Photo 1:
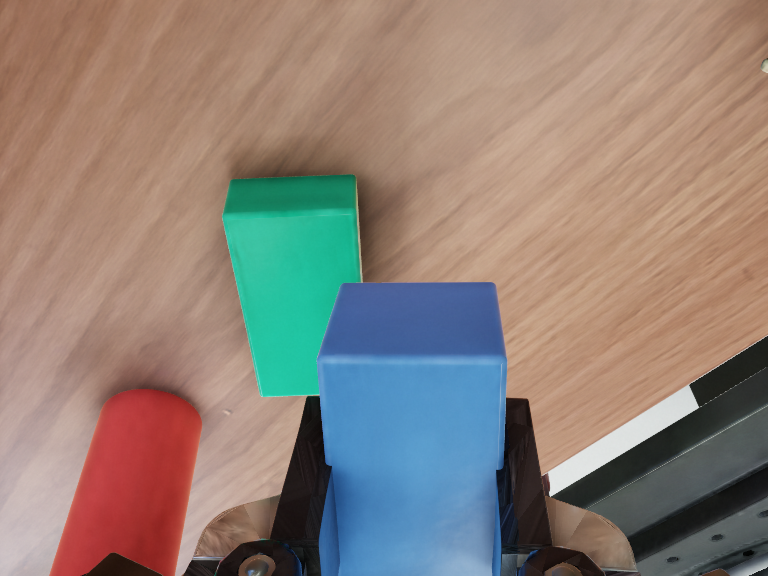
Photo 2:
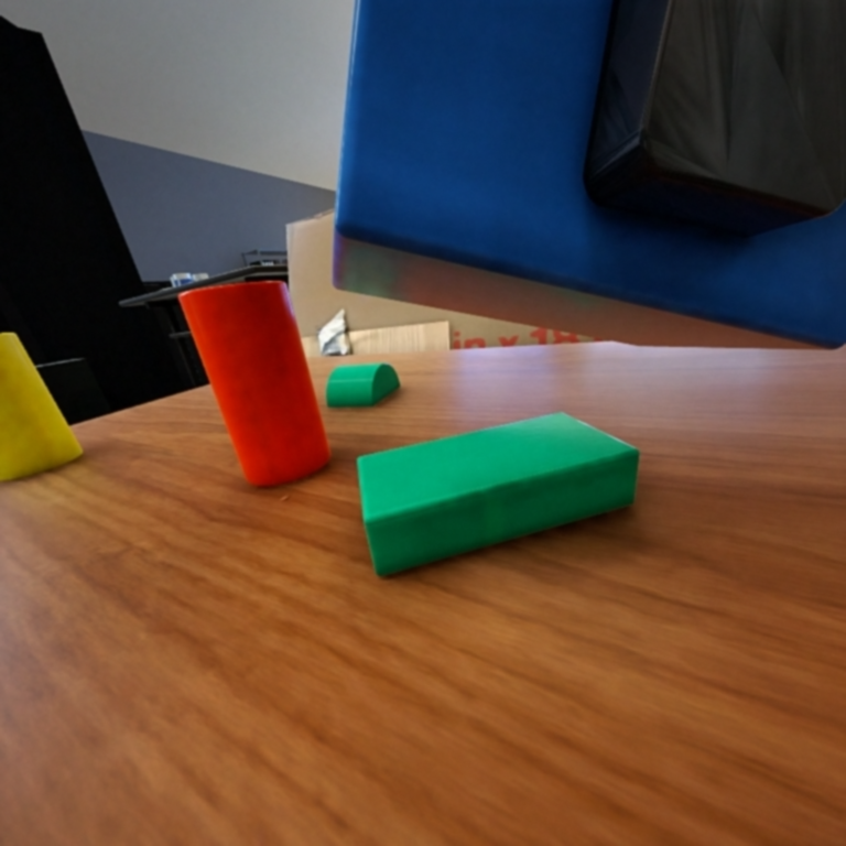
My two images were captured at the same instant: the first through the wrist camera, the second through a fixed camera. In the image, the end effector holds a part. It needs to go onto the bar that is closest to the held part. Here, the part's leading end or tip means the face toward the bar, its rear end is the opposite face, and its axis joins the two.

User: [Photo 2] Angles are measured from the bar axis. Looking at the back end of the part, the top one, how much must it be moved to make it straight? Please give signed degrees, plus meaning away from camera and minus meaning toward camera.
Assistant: -13.1°
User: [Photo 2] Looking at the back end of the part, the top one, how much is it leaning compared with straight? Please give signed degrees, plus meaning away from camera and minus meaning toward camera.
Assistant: +13.1°
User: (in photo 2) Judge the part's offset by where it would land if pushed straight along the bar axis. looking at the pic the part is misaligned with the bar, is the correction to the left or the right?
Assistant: to the left
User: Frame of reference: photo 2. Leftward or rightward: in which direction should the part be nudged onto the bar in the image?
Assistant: Leftward
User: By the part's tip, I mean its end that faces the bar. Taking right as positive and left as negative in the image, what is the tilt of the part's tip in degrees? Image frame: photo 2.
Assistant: -13.2°
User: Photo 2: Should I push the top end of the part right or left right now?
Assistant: Left
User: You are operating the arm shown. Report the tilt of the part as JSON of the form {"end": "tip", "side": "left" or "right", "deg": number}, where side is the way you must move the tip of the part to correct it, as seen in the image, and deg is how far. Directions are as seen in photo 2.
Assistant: {"end": "tip", "side": "right", "deg": 13.2}
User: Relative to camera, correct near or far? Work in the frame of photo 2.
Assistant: Far
